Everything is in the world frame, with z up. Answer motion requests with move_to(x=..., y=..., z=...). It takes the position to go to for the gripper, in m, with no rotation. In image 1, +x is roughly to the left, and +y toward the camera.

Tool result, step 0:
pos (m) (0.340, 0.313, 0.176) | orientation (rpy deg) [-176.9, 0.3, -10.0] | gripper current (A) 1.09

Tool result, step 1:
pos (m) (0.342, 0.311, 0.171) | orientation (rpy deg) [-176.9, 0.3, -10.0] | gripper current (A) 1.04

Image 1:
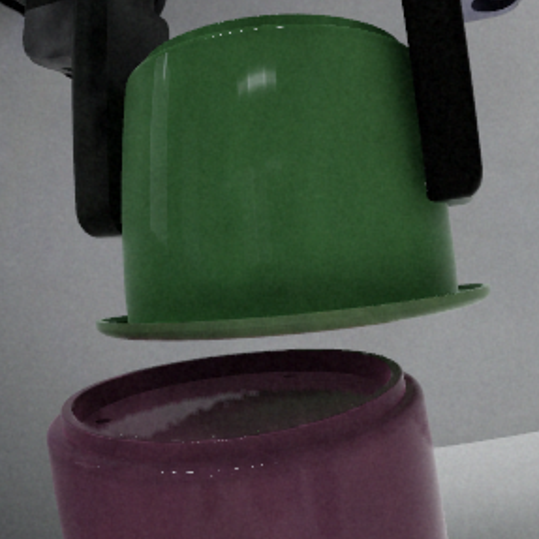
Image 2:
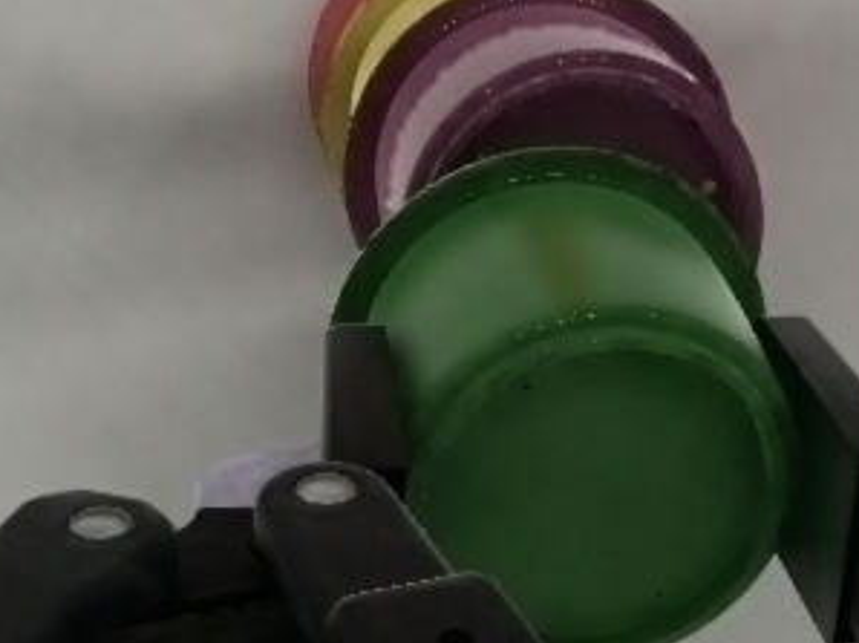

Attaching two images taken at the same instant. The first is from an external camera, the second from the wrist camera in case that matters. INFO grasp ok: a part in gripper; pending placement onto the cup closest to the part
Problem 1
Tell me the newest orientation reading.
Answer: [-176.9, 0.3, -10.0]
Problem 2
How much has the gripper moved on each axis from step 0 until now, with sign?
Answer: (0.002, -0.002, -0.005)
